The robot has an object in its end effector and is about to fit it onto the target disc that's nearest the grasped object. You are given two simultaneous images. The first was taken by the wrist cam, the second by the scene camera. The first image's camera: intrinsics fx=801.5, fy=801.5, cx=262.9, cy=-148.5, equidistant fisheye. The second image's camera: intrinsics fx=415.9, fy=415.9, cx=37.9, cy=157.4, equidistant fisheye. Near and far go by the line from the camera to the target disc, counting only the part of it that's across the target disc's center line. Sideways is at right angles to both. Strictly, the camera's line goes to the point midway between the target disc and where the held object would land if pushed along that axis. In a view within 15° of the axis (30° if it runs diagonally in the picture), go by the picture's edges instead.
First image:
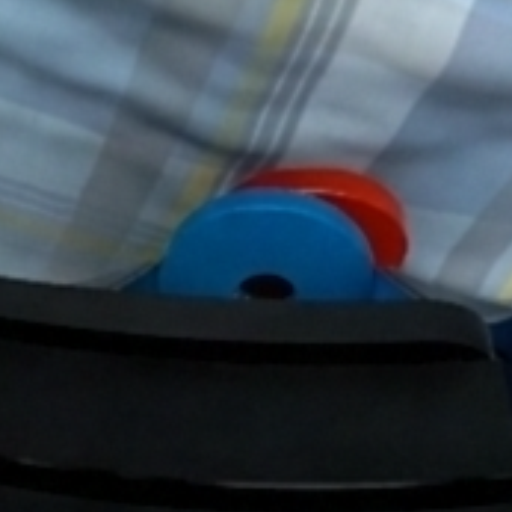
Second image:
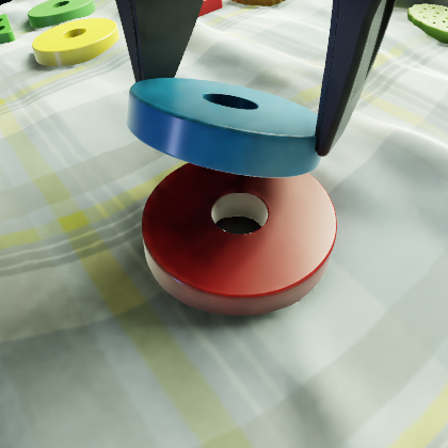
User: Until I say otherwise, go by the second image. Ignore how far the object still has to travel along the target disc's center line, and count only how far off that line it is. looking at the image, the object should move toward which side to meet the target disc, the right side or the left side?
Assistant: the right side

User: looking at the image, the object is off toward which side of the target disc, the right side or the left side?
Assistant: the left side

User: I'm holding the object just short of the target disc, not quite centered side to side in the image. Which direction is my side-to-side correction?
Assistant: Rightward.

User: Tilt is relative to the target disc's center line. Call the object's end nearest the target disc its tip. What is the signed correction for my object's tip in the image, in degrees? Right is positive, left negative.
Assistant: 12.3°

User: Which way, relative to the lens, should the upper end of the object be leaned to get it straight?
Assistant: Toward the lens

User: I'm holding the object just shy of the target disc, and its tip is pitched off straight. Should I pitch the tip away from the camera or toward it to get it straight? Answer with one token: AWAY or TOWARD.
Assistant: AWAY

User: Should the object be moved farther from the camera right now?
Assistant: No
